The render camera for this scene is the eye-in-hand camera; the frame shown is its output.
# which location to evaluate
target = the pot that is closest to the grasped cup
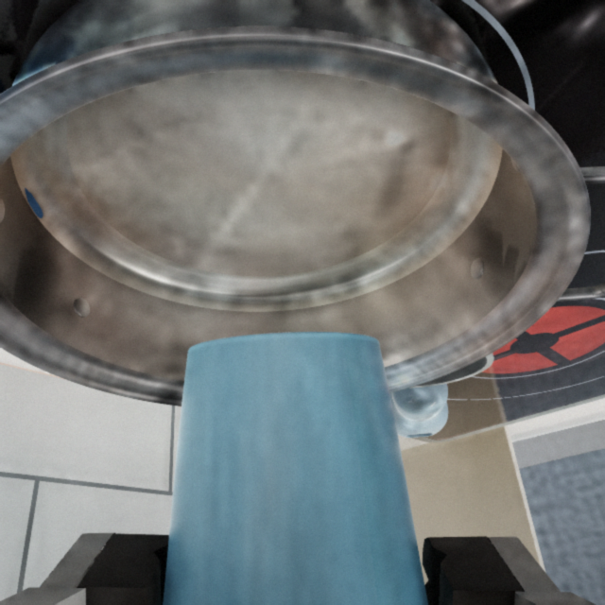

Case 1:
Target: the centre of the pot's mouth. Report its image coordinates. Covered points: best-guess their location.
(260, 304)
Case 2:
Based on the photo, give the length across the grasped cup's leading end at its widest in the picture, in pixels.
193
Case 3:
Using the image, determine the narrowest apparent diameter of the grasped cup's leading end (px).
26
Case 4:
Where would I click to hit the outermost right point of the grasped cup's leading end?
(378, 342)
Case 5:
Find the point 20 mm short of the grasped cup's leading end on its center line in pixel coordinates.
(289, 470)
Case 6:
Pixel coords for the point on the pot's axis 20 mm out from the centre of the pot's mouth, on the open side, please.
(263, 421)
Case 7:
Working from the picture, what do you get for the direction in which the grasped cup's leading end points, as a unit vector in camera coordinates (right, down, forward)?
[-0.05, -0.98, 0.21]
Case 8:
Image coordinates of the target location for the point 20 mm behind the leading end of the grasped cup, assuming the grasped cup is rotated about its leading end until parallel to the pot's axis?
(290, 467)
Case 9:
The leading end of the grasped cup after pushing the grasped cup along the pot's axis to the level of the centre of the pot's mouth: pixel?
(282, 315)
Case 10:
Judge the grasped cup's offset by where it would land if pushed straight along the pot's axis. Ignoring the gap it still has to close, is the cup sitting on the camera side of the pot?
No
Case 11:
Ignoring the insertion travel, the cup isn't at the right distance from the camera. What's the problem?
It's too far from the camera.
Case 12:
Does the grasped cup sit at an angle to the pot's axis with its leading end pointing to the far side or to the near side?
Near side
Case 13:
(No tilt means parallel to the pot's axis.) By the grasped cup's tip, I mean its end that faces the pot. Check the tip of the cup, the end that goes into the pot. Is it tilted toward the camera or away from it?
Toward the camera
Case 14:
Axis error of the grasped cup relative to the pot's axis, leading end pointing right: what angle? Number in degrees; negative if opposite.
0
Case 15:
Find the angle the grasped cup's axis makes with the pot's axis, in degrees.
18
